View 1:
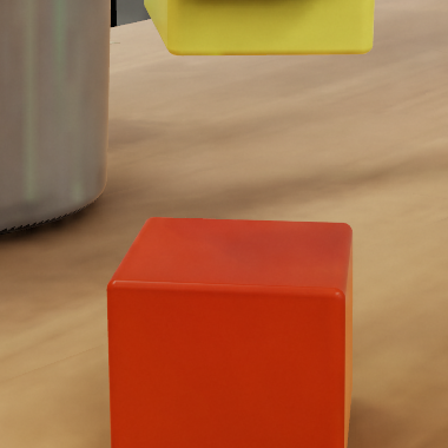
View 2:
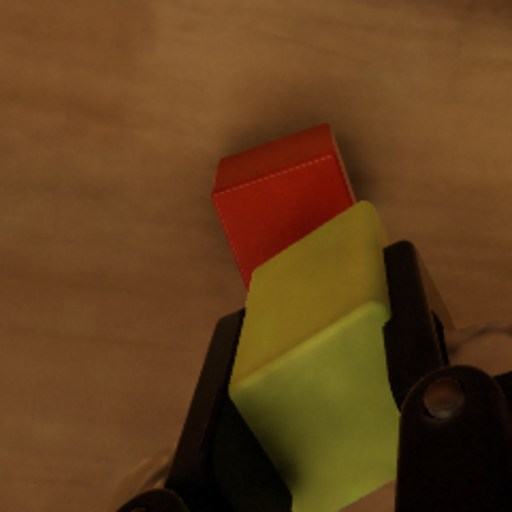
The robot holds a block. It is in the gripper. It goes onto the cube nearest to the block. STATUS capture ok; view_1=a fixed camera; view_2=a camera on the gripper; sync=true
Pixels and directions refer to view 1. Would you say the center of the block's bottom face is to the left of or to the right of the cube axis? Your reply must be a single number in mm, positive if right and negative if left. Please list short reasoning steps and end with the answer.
Leading end at [251, 31], cube at [235, 248]
Gap along the axis ≈ 30.8 mm
Pushed straight on, it lands at [254, 232]
Its miss has a component of 19.6 px right
Scale that way ≈ 6.77 px/mm
Offset = 19.6 / 6.77 = 2.9 mm
Answer: 2.9
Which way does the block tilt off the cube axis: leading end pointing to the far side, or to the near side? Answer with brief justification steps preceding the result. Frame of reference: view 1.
If it were straight, the block would be seen about 81° from end-on
It's seen about 75° from end-on
Its tail end leans 81 - 75 = 6° to the near side, so its leading end points to the far side
Answer: Far side
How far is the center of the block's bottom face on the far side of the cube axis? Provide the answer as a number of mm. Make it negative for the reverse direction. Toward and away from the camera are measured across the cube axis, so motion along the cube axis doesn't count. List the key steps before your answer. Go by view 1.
View 1: leading end at [251, 31], cube at [235, 248]
View 2: leading end at [339, 290], cube at [293, 231]
Let g be the gap along the axis, d the offset away from view 1's camera, and s the offset to the right in view 1
s ≈ 2.9 mm
In view 1 it looks 31.7 mm out along the axis: 0.96 g + 0.3 d = 31.7
In view 2 it looks 8.4 mm across the axis (right is positive): 0.93 d + 0.37 s = 8.4
Solving: g = 30.6 mm, d = 7.9 mm
Answer: 7.9
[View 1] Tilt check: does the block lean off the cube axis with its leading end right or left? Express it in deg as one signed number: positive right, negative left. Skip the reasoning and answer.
-2
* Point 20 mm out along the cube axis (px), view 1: [232, 114]
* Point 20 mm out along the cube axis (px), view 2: [296, 269]
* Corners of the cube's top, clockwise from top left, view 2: [207, 195], [335, 150], [376, 266], [253, 310]
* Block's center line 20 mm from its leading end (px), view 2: [339, 357]
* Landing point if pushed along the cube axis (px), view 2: [327, 227]
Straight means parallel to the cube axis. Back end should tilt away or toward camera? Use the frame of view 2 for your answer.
toward
